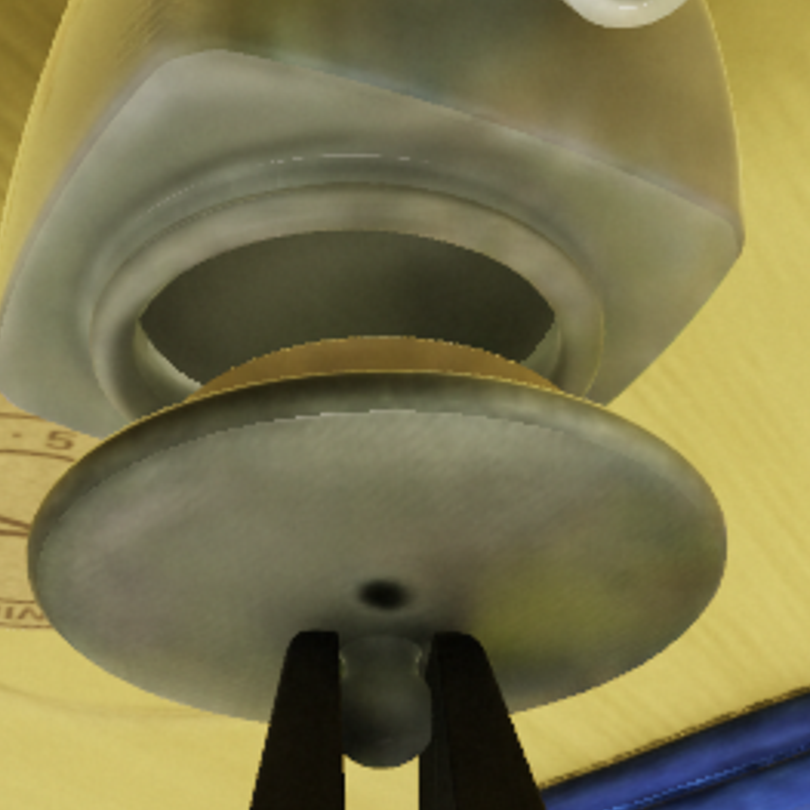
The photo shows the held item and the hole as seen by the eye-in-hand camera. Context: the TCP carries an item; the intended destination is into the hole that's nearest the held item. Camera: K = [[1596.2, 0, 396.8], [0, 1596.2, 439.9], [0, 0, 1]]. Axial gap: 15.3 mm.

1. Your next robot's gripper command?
Move the item 0.22 cm left and 0.90 cm to the far side. Then slide it straight in.
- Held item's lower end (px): (375, 462)
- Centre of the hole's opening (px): (349, 371)
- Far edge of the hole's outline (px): (352, 481)
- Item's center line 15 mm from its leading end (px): (379, 623)
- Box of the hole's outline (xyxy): [131, 235, 568, 480]
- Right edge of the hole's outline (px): (568, 368)
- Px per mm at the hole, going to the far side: 6.0
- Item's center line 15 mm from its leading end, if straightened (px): (379, 625)
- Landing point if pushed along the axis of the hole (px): (372, 315)
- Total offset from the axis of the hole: 0.92 cm
